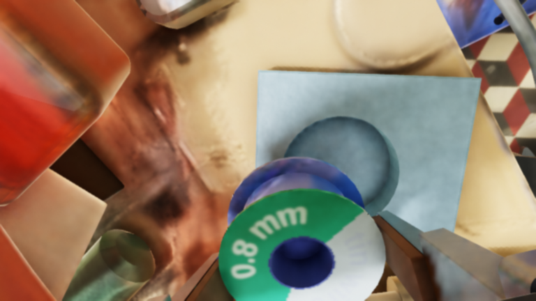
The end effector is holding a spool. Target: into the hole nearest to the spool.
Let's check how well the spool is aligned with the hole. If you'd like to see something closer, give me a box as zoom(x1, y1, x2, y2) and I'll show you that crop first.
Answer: zoom(160, 1, 460, 301)
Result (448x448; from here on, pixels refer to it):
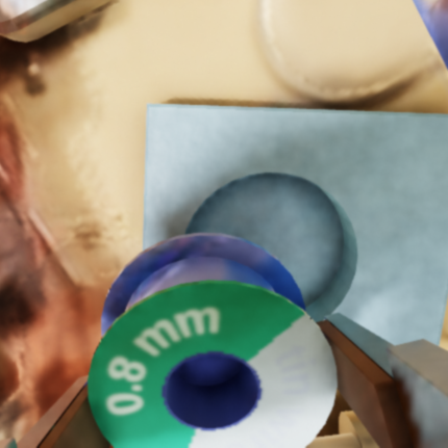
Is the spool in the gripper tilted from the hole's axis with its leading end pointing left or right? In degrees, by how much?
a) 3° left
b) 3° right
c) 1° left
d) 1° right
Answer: a
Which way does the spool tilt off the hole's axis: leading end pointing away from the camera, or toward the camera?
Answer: toward
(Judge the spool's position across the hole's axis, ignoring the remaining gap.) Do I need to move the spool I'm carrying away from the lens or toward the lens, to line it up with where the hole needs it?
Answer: I need to move it toward the lens.
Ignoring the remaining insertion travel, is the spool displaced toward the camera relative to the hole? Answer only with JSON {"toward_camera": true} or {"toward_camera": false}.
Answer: {"toward_camera": false}
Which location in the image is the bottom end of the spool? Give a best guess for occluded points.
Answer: (202, 325)
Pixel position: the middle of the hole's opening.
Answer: (267, 258)
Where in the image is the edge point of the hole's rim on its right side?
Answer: (357, 243)
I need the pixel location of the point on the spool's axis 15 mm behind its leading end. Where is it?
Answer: (207, 359)
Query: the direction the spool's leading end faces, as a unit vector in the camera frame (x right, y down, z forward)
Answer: [0.00, -0.37, 0.93]
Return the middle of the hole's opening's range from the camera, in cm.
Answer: 16.7 cm
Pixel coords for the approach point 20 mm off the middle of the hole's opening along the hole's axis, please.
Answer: (276, 278)
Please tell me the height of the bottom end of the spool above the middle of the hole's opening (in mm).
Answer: 33.1
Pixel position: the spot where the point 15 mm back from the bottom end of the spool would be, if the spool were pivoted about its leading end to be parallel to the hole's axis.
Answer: (202, 350)
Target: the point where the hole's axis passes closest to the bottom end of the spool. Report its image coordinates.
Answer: (283, 294)
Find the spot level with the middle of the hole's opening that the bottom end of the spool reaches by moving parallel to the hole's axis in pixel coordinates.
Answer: (203, 284)
